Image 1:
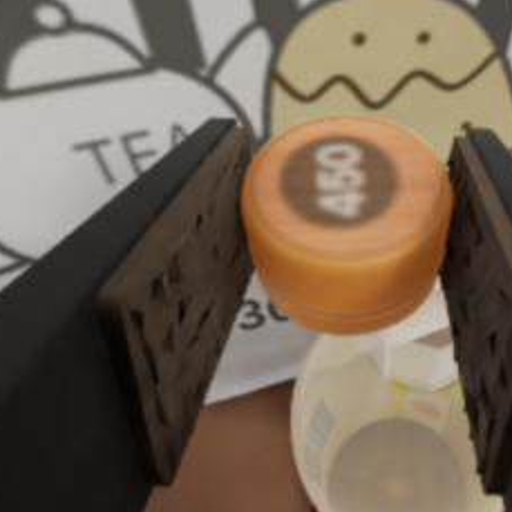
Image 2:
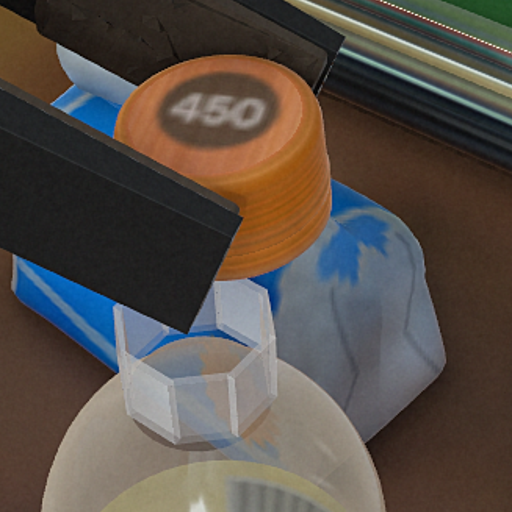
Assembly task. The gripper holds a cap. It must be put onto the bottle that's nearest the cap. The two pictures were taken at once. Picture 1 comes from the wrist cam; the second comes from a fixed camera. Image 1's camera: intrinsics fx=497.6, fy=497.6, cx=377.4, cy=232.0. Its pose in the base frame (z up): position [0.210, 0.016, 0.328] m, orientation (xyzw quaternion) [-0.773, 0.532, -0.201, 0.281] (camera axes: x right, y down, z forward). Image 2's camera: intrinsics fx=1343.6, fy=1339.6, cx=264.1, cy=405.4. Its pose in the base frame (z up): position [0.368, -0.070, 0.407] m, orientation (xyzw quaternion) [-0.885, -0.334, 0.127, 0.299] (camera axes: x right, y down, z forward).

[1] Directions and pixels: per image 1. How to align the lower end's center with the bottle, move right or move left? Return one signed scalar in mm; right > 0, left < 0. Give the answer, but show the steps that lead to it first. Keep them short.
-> Lower end at (348, 252), bottle at (428, 292)
Gap along the axis ≈ 11.3 mm
Pushed straight on, it lands at (350, 288)
Its miss has a component of 78.0 px left
Scale that way ≈ 5.24 px/mm
Offset = 78.0 / 5.24 = 14.9 mm
Final answer: 14.9

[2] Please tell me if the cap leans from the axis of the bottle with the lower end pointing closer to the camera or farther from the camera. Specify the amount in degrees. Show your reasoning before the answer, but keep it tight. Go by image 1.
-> If it were straight, the cap would be seen about 38° from end-on
It's seen about 34° from end-on
Its back end leans 38 - 34 = 4° closer to the camera, so its lower end points farther from the camera
Final answer: 4° farther

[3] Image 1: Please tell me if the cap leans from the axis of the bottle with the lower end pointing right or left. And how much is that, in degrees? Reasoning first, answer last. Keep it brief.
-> Lower end at (348, 252)
10 mm back along its center line: (348, 216)
If it were straight, that would be at (346, 213)
The difference has a component of 1.8 px right
At about 6.3 px/mm, that's 1.8 / 6.3 = 0.3 mm
Its back end leans asin(0.3 / 10) = 2° that way, so its lower end points left
Final answer: 2° left

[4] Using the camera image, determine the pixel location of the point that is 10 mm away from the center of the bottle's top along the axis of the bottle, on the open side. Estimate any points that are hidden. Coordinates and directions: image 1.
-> (433, 261)

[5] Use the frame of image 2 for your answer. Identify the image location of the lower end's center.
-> (230, 208)

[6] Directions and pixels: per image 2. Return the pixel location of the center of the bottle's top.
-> (193, 322)

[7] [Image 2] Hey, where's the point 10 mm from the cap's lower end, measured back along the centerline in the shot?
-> (222, 160)

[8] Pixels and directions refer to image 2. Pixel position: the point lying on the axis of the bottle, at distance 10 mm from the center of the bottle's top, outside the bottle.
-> (189, 278)

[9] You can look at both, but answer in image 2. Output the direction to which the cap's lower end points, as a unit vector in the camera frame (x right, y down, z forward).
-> [0.10, 0.61, 0.78]

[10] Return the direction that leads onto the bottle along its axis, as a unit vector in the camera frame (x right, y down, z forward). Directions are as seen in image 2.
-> [0.02, 0.61, 0.79]

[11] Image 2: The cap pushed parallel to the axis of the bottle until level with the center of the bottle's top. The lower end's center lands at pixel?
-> (233, 259)
